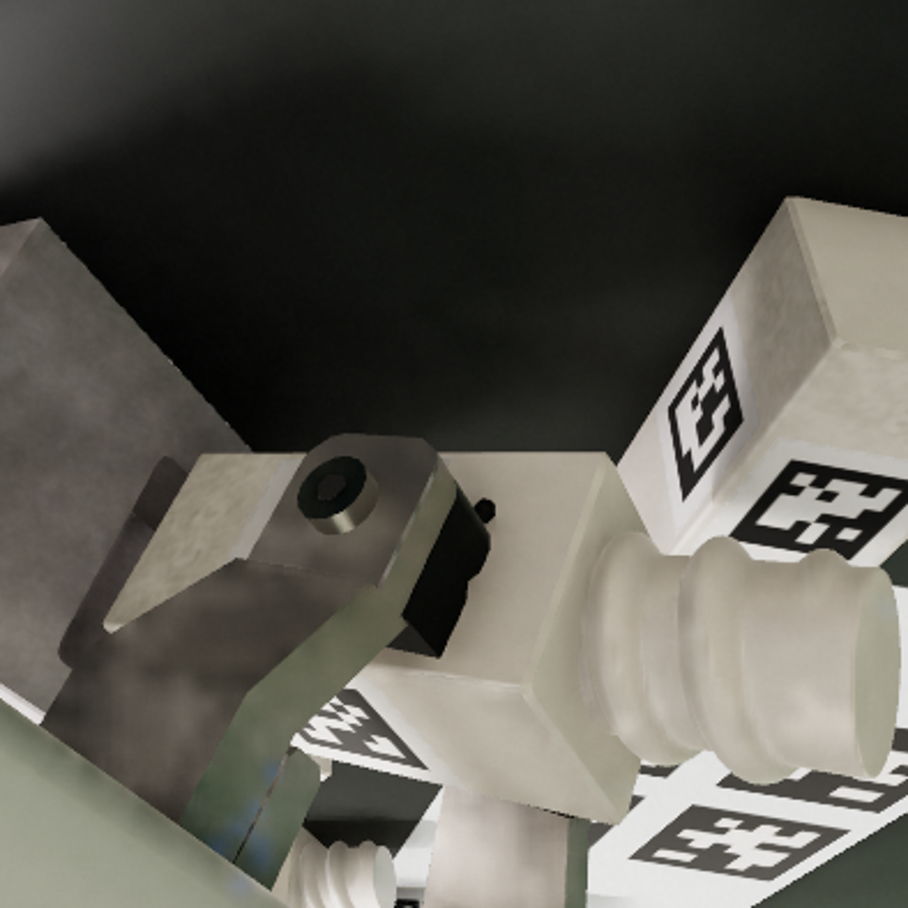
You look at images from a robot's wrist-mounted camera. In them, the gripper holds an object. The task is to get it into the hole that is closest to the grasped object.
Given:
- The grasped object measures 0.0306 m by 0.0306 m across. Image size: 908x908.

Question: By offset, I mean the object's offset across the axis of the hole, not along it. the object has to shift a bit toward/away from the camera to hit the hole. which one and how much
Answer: toward, 2 mm

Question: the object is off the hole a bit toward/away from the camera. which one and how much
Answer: away, 2 mm

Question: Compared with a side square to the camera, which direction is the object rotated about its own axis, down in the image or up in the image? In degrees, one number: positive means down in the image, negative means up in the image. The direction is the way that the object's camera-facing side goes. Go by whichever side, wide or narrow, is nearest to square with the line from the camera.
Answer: -29

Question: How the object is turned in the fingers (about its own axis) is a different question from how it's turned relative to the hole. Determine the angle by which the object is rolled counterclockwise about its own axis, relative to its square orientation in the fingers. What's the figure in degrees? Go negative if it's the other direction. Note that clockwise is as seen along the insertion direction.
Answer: -2

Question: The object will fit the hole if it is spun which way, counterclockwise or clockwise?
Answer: counterclockwise

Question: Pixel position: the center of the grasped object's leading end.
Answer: (209, 593)

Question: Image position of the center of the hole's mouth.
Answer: (180, 608)

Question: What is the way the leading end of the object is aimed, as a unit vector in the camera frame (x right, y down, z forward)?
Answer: [-0.76, 0.00, 0.65]

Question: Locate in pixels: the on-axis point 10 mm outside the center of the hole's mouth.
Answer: (230, 615)

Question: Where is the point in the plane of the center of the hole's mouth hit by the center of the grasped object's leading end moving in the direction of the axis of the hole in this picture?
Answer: (193, 591)

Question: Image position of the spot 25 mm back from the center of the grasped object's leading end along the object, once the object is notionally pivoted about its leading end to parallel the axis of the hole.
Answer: (344, 612)

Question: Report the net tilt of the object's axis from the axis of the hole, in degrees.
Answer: 1
